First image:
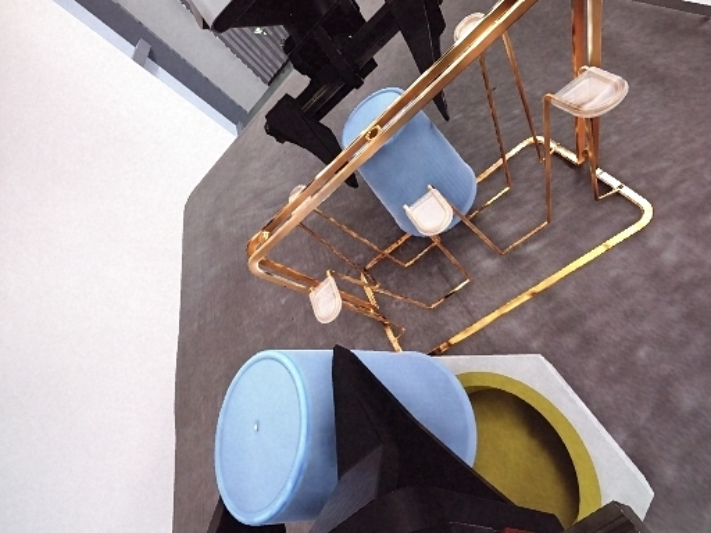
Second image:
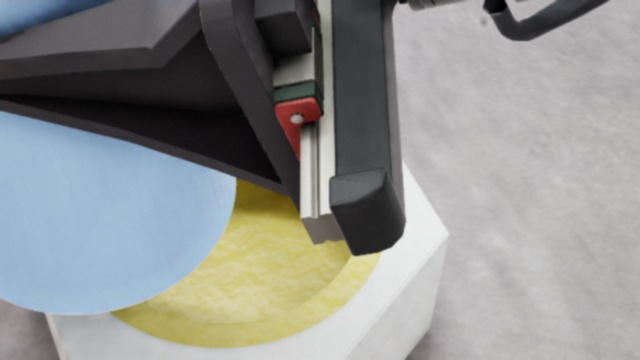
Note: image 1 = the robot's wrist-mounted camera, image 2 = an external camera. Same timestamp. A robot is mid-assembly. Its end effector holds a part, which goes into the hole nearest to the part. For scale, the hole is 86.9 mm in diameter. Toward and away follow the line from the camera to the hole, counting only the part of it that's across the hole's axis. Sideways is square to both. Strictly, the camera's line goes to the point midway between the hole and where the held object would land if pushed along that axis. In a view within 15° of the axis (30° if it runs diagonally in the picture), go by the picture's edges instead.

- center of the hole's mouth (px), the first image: (487, 465)
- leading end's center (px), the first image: (407, 422)
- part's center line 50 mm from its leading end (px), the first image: (355, 424)
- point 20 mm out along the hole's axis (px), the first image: (477, 469)
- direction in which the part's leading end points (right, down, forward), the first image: [0.64, 0.33, 0.69]
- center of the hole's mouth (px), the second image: (226, 208)
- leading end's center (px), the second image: (92, 190)
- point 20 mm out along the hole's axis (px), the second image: (225, 168)
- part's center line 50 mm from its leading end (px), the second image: (61, 74)
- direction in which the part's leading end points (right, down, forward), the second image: [-0.01, 0.60, 0.80]
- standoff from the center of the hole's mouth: 29.4 mm
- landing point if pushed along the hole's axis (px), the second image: (103, 250)
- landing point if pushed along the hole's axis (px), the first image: (428, 421)
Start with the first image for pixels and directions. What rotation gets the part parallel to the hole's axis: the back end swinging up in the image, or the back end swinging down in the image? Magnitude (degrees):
down, 1°
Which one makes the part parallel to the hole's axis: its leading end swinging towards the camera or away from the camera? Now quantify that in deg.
away, 3°
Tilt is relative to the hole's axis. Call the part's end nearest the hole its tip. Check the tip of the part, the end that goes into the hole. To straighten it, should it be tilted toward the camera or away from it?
Away from it
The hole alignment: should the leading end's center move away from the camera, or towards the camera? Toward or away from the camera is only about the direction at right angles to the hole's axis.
towards
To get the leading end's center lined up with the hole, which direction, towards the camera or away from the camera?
towards
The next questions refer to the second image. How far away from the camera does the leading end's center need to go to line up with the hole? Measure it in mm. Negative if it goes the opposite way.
11.0
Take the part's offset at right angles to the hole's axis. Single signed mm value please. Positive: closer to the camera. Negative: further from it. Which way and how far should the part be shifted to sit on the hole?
-11.0
